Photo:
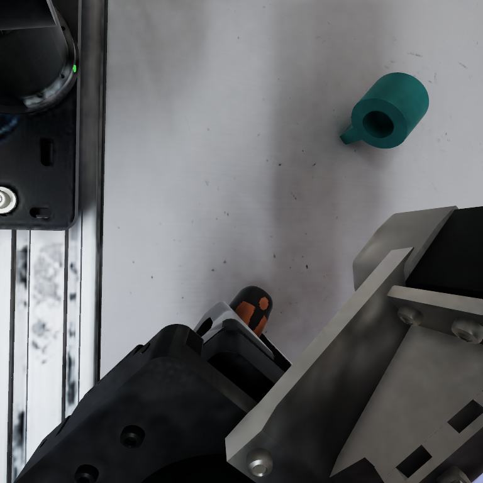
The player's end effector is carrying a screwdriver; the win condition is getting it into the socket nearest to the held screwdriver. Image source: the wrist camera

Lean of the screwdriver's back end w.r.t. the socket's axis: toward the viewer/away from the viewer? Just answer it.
Toward

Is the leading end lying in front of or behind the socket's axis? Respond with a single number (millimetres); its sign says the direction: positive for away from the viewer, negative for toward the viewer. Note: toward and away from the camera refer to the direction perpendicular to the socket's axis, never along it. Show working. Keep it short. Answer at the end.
Leading end at (259, 293), socket at (377, 125)
Gap along the axis ≈ 163.9 mm
Pushed straight in, it lands at (401, 121)
Its miss has a component of 16.9 px toward the viewer
Scale that way ≈ 1.08 px/mm
Offset = 16.9 / 1.08 = 15.6 mm
Final answer: -15.6

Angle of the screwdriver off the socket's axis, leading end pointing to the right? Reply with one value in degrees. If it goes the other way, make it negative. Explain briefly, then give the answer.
Leading end at (259, 293)
10 mm back along its center line: (252, 306)
If it were straight, that would be at (249, 305)
The difference has a component of 2.2 px to the right
At about 1.69 px/mm, that's 2.2 / 1.69 = 1.3 mm
Its back end leans asin(1.3 / 10) = 7° that way, so its leading end points to the left
Final answer: -7
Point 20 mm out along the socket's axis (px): (363, 141)
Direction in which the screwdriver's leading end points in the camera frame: [0.48, -0.67, 0.56]
